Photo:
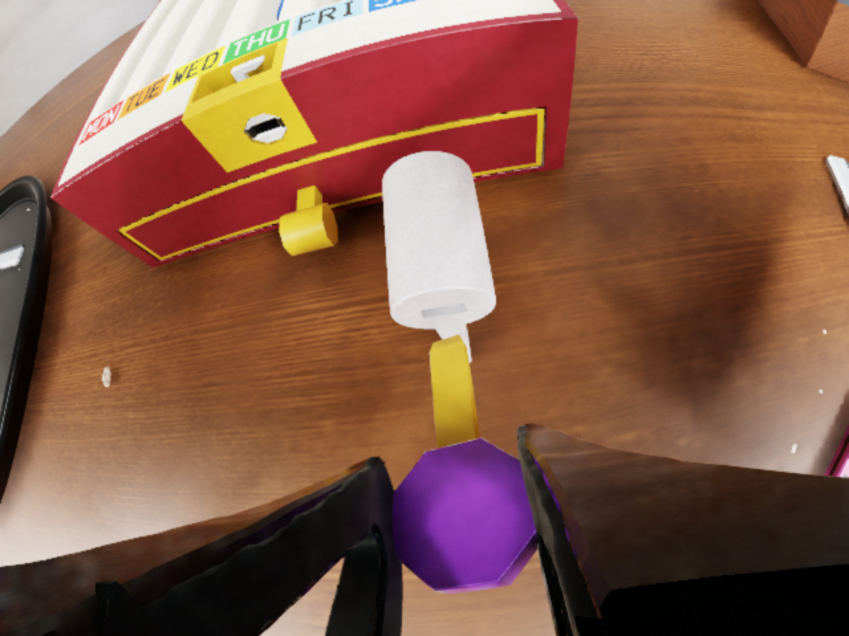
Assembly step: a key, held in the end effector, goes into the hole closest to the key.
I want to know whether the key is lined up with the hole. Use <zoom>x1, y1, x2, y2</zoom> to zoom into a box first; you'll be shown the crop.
<zoom>340, 250, 540, 450</zoom>
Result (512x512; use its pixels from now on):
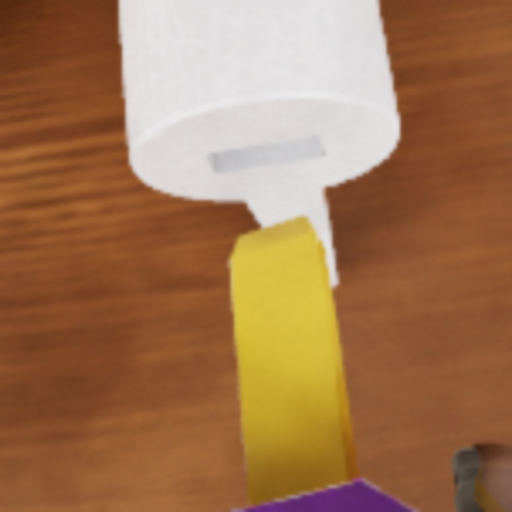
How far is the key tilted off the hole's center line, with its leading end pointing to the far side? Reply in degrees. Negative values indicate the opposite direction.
23
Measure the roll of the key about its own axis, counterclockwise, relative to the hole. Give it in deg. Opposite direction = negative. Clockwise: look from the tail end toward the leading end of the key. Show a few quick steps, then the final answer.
Across its leading end, its midline runs from (237, 240) to (312, 215)
Matched to the hole, that would run from (234, 235) to (314, 220)
So it's rolled about 12° counterclockwise
Answer: 12
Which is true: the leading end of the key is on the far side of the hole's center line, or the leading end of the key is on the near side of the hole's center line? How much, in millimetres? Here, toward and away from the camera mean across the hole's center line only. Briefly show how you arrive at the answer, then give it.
Leading end at (274, 228), hole at (266, 155)
Gap along the axis ≈ 6.8 mm
Pushed straight in, it lands at (265, 156)
Its miss has a component of 1.4 px to the far side
Scale that way ≈ 4.01 px/mm
Offset = 1.4 / 4.01 = 0.3 mm
Answer: 0.3 mm to the far side
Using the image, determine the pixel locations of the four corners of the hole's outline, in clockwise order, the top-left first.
(204, 153), (320, 135), (325, 156), (215, 173)
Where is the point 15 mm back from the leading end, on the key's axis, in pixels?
(290, 371)
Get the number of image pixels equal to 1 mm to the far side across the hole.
4.0
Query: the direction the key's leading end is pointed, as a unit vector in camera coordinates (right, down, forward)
[-0.05, -0.73, 0.68]
